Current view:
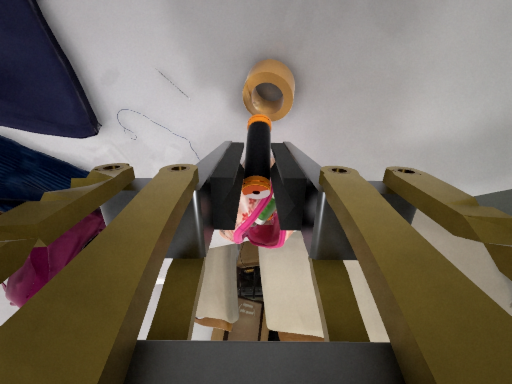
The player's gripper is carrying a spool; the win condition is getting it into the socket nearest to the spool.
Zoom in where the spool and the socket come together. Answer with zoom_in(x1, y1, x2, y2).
zoom_in(140, 30, 340, 230)
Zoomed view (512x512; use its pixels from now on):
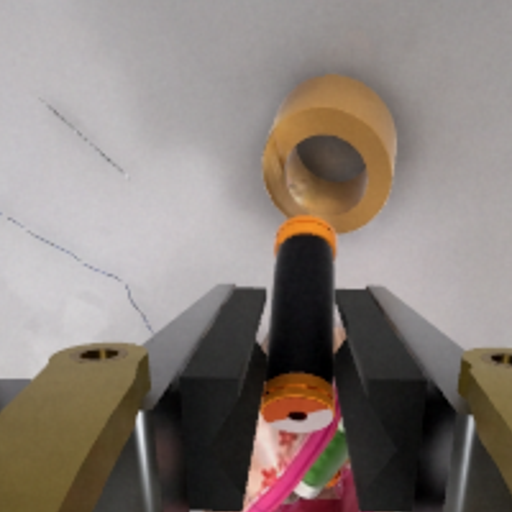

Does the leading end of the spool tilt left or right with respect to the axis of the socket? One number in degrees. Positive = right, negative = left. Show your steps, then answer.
Leading end at (306, 239)
50 mm back along its center line: (298, 385)
If it were straight, that would be at (272, 373)
The difference has a component of 29.3 px right
At about 4.19 px/mm, that's 29.3 / 4.19 = 7.0 mm
Its rear end leans asin(7.0 / 50) = 8° that way, so its leading end points left
Final answer: -8

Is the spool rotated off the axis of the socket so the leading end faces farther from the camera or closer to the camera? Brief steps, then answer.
Leading end at (306, 239)
50 mm back along its center line: (298, 385)
If it were straight, that would be at (272, 373)
The difference has a component of 7.2 px farther from the camera
At about 2.52 px/mm, that's 7.2 / 2.52 = 2.9 mm
Its rear end leans asin(2.9 / 50) = 3° that way, so its leading end points closer to the camera
Final answer: Closer

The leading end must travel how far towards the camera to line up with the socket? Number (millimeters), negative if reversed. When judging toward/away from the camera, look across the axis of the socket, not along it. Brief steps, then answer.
Leading end at (306, 239), socket at (326, 177)
Gap along the axis ≈ 36.1 mm
Pushed straight in, it lands at (323, 168)
Its miss has a component of 7.8 px closer to the camera
Scale that way ≈ 2.84 px/mm
Offset = 7.8 / 2.84 = 2.7 mm
Final answer: -2.7
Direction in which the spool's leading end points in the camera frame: [0.04, -0.87, 0.49]
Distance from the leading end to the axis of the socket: 3.1 mm
